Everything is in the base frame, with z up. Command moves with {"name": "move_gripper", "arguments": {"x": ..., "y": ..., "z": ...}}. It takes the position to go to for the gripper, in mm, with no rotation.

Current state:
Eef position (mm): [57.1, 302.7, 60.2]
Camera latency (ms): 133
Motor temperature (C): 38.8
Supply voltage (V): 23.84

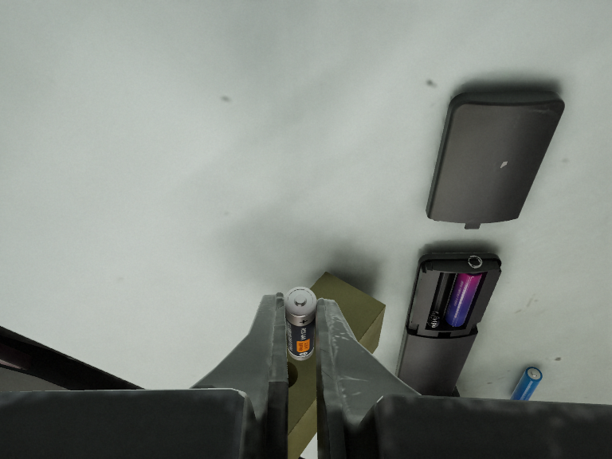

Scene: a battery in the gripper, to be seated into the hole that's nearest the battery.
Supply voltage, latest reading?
23.84 V
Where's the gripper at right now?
[57.1, 302.7, 60.2]
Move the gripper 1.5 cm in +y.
{"name": "move_gripper", "arguments": {"x": 57.1, "y": 317.7, "z": 60.2}}
